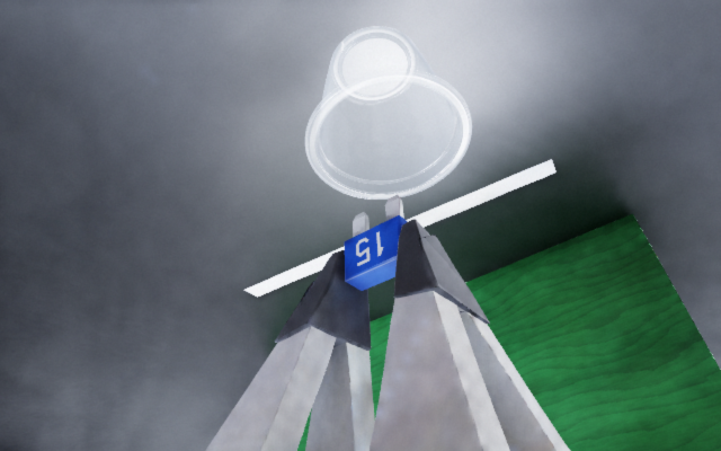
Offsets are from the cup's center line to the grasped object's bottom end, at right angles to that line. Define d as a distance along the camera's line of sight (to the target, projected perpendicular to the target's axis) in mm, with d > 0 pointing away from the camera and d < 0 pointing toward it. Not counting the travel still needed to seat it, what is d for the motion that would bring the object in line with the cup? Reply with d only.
-22.1
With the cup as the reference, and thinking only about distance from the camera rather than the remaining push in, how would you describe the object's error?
Further from the camera than the target
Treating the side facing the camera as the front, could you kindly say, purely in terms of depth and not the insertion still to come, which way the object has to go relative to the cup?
Toward the front
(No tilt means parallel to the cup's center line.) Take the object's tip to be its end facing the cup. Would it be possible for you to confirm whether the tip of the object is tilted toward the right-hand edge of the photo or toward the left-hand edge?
It is tilted toward the right-hand edge.
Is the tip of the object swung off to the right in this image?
Yes.
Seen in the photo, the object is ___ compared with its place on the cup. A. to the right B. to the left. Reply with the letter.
B
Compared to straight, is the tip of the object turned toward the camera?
Yes
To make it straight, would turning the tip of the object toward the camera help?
No
